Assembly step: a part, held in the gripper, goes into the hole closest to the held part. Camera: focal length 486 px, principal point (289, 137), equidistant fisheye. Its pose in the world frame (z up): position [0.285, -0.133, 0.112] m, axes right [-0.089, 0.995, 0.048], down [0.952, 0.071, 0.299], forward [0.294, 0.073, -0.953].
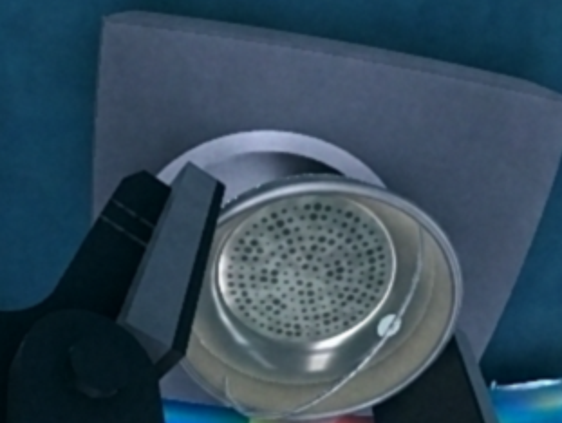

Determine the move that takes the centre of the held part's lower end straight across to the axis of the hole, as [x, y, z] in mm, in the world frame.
[10.6, -6.8, 0.0]

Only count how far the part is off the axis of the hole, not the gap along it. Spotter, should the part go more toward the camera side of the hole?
No

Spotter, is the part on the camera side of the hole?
Yes

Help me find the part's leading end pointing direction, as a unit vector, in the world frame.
[0.00, -0.02, -1.00]

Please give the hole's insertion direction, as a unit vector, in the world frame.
[0.00, 0.00, -1.00]

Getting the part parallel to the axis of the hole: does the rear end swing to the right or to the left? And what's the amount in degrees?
left, 1 deg

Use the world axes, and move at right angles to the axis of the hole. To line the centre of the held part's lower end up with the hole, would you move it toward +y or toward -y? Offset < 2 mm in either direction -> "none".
-y
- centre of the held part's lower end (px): (307, 274)
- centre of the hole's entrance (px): (267, 267)
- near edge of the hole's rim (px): (256, 151)
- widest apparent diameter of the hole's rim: 243 px
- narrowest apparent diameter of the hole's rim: 204 px
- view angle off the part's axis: 34 deg
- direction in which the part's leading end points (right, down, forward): [-0.07, -0.30, 0.95]
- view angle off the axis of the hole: 33 deg
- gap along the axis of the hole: 18.4 mm
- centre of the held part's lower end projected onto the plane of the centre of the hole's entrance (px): (300, 229)
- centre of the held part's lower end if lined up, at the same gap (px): (267, 315)
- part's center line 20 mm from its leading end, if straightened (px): (317, 343)
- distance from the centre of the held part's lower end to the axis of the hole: 12.6 mm
